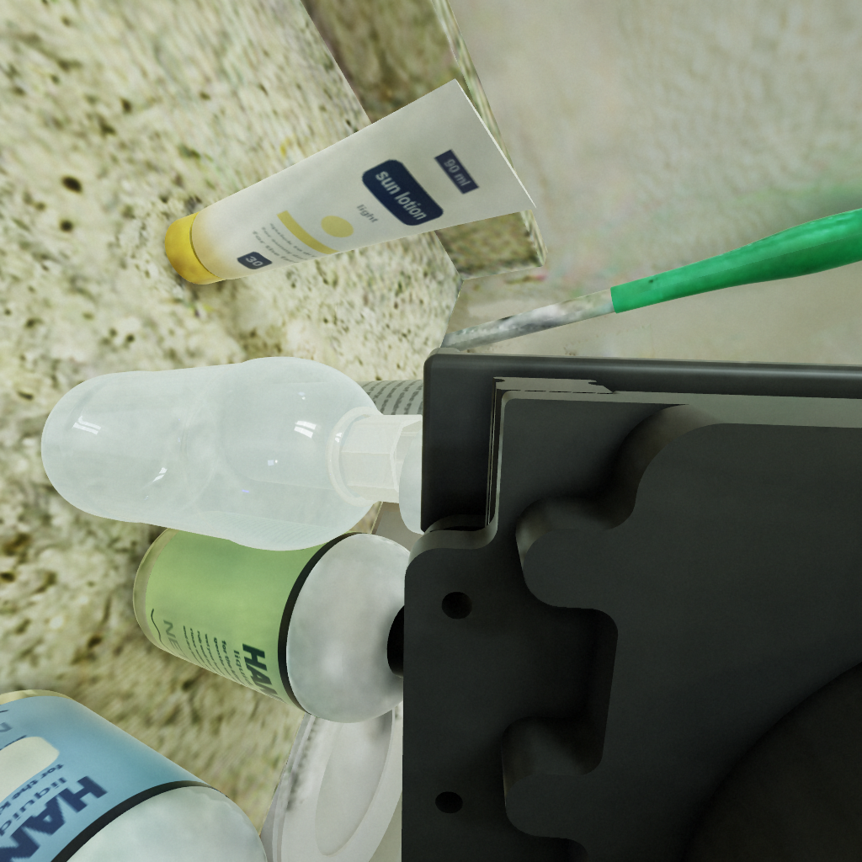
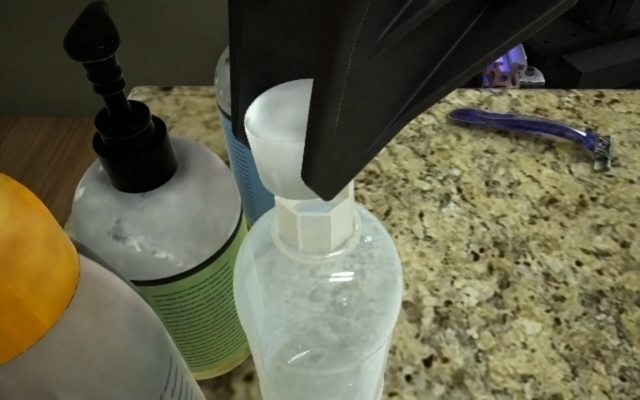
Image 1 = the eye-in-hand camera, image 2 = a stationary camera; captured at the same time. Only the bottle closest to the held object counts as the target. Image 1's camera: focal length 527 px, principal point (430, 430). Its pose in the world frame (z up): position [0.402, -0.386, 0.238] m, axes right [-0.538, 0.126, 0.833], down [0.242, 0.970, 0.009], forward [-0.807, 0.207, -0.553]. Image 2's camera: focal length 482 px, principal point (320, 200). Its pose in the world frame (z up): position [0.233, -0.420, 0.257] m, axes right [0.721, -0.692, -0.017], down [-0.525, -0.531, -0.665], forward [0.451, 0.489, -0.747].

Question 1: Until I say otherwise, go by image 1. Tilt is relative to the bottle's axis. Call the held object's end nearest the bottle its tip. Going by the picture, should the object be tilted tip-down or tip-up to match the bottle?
tip-down
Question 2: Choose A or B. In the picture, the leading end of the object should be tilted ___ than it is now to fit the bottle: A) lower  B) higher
A
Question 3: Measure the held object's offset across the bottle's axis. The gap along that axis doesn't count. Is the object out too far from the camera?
No
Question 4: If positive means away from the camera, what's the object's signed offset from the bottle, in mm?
-0.7 mm
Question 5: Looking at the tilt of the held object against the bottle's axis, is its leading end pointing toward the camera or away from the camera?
toward
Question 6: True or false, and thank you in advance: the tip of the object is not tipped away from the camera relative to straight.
True
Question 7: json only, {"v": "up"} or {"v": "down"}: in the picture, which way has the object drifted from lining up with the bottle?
{"v": "down"}
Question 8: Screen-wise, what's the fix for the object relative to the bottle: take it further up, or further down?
Take it further up on the screen.
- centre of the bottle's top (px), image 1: (417, 459)
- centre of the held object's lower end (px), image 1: (428, 476)
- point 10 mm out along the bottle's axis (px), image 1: (449, 460)
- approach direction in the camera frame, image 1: [-0.83, -0.01, 0.55]
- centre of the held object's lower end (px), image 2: (310, 164)
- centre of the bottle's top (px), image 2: (314, 186)
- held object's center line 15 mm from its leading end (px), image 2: (300, 120)
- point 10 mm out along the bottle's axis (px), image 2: (313, 160)
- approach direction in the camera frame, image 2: [0.02, 0.66, 0.75]
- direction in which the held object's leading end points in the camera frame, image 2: [0.16, 0.71, 0.69]
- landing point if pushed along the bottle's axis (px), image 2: (310, 175)
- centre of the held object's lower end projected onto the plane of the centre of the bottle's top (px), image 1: (414, 475)
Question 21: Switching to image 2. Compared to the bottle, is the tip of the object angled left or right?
Right.
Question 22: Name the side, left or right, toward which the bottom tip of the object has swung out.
right
